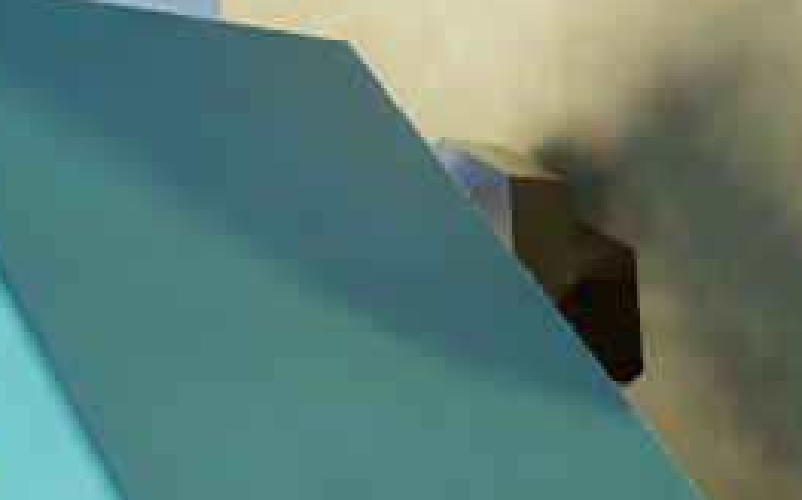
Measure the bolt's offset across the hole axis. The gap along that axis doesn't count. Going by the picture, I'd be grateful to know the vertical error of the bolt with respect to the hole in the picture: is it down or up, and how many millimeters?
Up, 4.2 mm

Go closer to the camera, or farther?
Closer.
